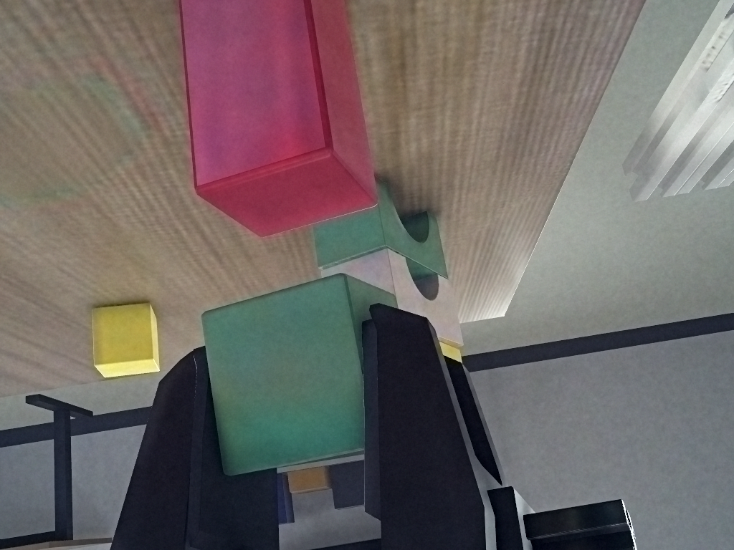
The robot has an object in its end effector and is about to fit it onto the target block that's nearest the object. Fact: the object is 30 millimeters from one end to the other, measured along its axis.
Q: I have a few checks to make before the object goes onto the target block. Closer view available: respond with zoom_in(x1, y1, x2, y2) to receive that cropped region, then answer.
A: zoom_in(40, 90, 450, 500)
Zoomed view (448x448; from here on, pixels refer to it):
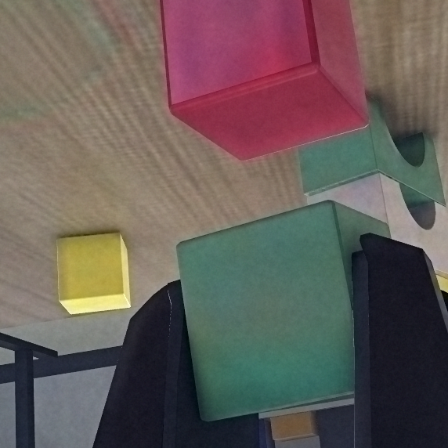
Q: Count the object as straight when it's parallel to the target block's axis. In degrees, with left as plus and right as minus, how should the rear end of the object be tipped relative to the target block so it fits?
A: +3°
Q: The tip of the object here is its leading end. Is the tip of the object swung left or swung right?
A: It's swung left.
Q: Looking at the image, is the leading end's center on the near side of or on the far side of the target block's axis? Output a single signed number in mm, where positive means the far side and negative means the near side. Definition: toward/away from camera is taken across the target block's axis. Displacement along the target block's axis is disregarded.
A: -0.1
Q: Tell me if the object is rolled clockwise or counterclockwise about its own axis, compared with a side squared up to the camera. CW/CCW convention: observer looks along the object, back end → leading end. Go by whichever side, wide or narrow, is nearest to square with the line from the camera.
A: counterclockwise
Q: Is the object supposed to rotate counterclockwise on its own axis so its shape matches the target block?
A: no
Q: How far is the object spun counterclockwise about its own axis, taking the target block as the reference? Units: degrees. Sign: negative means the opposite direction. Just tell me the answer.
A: 3
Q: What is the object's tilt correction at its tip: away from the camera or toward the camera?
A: The tip needs 5° away from the camera.
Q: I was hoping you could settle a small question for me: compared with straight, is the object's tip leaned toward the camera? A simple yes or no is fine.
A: Yes
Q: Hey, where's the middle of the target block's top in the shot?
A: (275, 121)
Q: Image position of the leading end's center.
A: (287, 231)
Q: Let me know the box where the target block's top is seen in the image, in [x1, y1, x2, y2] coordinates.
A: [166, 67, 372, 164]
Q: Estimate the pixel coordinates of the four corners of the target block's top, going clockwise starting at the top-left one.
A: (166, 114), (319, 67), (372, 127), (241, 164)
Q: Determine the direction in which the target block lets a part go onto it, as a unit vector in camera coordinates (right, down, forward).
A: [-0.15, -0.94, 0.32]
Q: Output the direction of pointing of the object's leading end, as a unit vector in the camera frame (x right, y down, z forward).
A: [-0.19, -0.95, 0.23]
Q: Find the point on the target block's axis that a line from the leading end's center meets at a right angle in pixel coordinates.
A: (290, 231)
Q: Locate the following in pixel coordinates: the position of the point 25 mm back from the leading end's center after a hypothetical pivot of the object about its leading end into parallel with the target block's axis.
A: (305, 371)
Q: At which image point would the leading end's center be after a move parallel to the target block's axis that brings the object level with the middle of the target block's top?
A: (273, 121)
